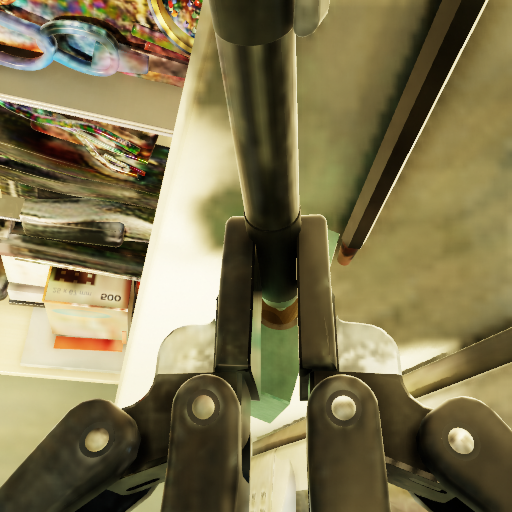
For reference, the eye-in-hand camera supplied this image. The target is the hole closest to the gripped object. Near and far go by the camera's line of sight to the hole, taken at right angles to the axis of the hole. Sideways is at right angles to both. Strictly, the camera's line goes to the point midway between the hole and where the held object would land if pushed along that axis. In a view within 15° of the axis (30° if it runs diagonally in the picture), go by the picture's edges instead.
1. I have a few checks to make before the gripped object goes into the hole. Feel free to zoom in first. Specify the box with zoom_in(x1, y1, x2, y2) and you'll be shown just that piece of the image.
zoom_in(200, 200, 370, 370)
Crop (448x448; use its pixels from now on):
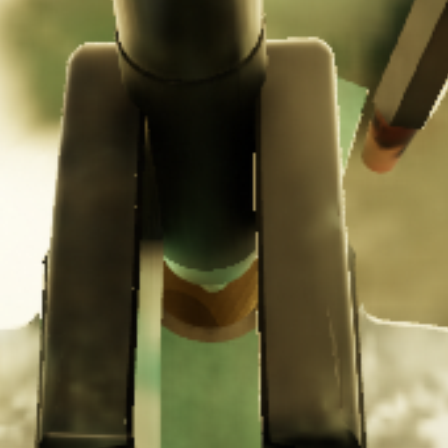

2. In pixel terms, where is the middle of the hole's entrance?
(205, 271)

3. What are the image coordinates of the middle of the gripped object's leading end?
(213, 282)

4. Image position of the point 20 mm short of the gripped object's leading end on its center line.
(204, 183)

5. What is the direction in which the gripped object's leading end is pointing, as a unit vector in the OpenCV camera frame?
[0.09, 0.56, 0.82]

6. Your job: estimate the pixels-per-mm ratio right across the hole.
9.0

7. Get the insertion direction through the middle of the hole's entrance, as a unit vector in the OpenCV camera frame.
[-0.18, 0.49, 0.86]

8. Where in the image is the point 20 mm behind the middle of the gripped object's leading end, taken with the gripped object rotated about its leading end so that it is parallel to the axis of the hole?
(259, 198)

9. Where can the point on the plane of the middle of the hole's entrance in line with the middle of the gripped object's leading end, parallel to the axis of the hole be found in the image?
(208, 292)

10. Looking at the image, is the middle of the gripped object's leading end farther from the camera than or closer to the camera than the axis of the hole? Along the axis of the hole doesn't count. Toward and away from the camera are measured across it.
Closer

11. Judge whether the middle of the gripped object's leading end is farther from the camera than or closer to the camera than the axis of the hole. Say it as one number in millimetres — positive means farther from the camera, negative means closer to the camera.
-2

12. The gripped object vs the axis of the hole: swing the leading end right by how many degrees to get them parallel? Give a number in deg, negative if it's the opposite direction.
-15

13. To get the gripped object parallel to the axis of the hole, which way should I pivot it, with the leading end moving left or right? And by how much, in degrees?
15° left
